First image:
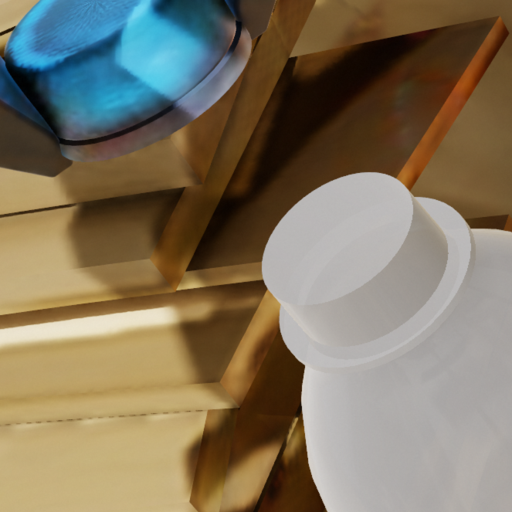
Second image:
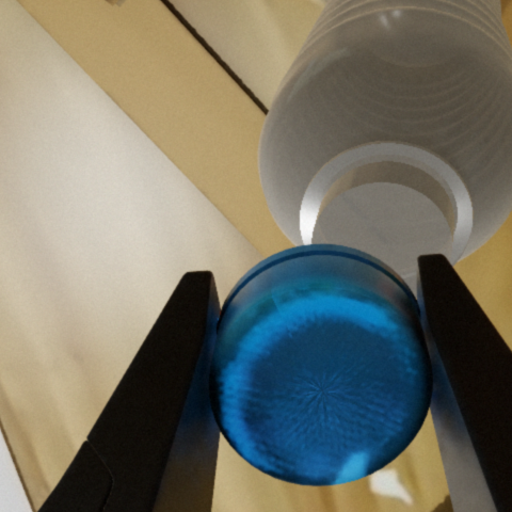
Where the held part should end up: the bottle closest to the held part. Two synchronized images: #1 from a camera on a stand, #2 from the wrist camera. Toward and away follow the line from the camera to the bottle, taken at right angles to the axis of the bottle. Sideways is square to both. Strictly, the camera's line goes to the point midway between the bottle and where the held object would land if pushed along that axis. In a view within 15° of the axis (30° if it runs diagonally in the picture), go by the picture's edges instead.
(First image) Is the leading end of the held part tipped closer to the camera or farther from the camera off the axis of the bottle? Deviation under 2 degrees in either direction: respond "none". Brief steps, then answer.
If it were straight, the held part would be seen about 57° from end-on
It's seen about 66° from end-on
Its back end leans 66 - 57 = 9° farther from the camera, so its leading end points closer to the camera
So: closer
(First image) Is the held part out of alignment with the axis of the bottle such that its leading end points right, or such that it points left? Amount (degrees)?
left, 5 degrees
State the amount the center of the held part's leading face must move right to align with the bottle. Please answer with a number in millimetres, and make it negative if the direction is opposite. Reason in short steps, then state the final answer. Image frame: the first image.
Leading end at (152,90), bottle at (336,237)
Gap along the axis ≈ 38.9 mm
Pushed straight on, it lands at (284,258)
Its miss has a component of 54.5 px left
Scale that way ≈ 6.51 px/mm
Offset = 54.5 / 6.51 = 8.4 mm
So: 8.4
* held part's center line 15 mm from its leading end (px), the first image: (100,6)
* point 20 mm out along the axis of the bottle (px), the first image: (272,152)
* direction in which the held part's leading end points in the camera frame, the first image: [0.47, 0.73, 0.50]
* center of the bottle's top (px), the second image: (382,246)
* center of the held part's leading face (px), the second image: (321,343)
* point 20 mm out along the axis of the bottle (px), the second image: (379,300)
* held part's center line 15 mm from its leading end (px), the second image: (323,387)
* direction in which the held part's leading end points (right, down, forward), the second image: [-0.08, -0.29, 0.95]
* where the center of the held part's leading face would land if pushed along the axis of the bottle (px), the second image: (336,229)
